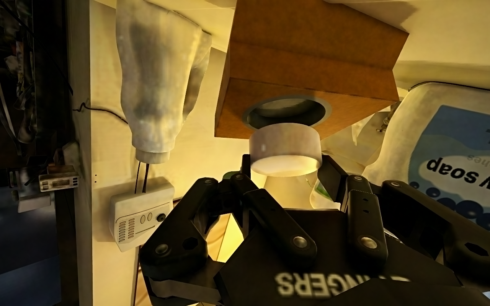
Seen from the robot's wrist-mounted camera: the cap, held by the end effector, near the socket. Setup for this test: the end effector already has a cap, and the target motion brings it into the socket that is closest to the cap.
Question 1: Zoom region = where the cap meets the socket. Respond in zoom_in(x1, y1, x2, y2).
zoom_in(230, 70, 380, 220)
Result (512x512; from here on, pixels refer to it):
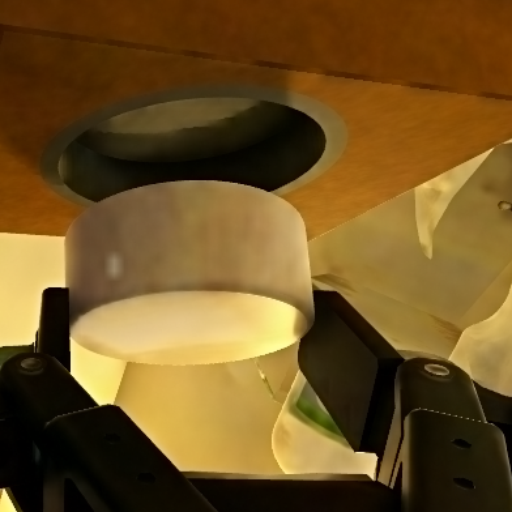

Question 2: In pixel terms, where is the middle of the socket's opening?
(187, 165)

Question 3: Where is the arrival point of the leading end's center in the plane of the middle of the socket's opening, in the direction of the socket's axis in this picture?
(176, 184)

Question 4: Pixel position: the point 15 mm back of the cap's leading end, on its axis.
(183, 291)

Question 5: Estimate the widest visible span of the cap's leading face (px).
239

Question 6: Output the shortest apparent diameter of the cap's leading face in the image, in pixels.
105

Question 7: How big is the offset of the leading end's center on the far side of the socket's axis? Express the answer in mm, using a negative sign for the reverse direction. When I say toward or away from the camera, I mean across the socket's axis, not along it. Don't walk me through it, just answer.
12

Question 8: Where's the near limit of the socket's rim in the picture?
(184, 99)

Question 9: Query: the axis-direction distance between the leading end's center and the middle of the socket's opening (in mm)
15

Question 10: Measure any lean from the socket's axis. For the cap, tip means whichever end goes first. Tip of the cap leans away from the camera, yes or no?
Yes

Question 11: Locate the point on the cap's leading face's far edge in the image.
(184, 283)

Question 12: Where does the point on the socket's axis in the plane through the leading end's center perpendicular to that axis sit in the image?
(191, 222)

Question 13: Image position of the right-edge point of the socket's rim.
(324, 151)

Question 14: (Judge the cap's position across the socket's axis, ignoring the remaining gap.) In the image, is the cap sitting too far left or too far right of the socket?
Left

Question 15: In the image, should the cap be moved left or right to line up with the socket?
Right

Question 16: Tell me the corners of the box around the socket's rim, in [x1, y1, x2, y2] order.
[58, 97, 325, 211]

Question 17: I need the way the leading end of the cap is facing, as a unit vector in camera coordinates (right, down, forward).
[0.02, -0.92, 0.39]

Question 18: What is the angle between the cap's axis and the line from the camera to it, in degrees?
63.7

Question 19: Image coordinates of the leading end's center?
(180, 238)

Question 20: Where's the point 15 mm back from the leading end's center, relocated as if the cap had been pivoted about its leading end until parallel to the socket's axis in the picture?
(184, 293)

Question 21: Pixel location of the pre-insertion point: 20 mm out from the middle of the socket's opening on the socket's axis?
(192, 240)
